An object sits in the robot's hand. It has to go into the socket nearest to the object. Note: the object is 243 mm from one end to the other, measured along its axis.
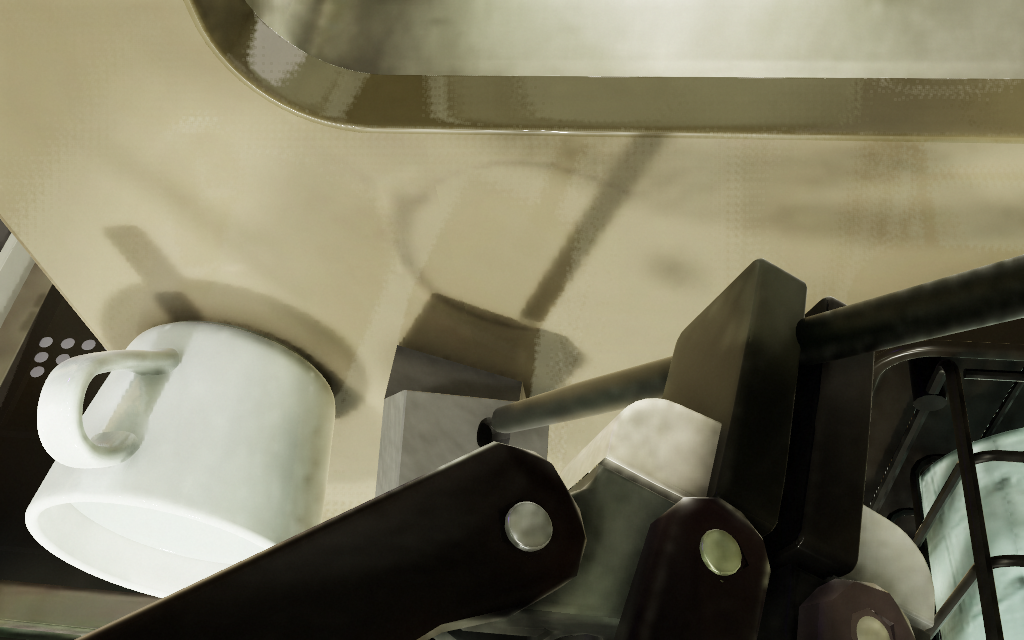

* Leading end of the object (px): (503, 420)
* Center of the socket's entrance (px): (493, 434)
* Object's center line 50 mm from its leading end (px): (547, 408)
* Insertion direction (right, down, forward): [-0.32, 0.17, 0.93]
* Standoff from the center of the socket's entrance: 3 mm
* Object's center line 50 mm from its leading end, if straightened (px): (567, 406)
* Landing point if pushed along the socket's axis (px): (500, 420)
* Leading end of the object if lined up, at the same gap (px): (496, 434)
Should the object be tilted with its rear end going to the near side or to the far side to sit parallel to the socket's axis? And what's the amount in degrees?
Far side, 6°
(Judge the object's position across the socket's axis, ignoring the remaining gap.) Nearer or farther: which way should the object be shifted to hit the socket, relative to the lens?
Nearer
